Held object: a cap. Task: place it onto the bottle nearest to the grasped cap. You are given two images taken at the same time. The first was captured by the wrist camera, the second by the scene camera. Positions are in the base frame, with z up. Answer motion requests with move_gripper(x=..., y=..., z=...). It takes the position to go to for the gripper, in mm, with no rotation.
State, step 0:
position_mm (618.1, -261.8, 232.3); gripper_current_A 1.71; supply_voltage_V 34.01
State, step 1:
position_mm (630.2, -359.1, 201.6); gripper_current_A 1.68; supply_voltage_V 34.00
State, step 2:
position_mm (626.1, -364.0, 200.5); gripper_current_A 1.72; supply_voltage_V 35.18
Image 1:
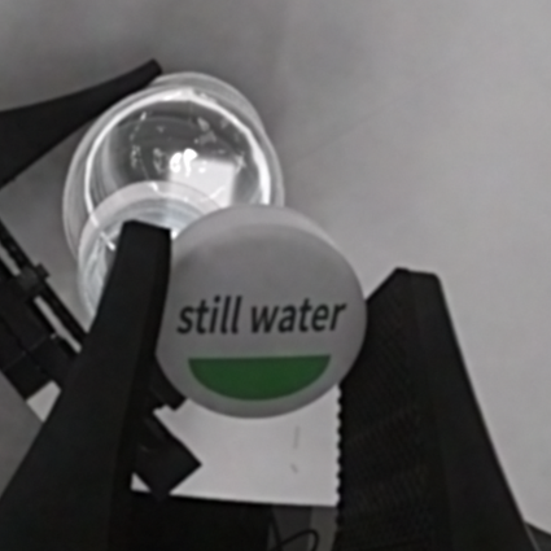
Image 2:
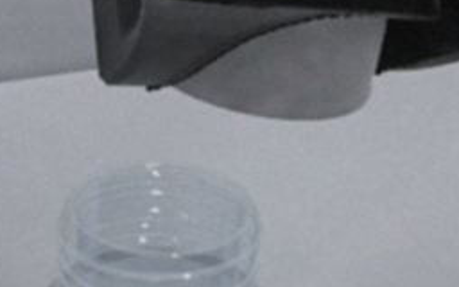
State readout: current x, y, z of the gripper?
(626.1, -364.0, 200.5)

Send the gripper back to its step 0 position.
move_gripper(x=618.1, y=-261.8, z=232.3)
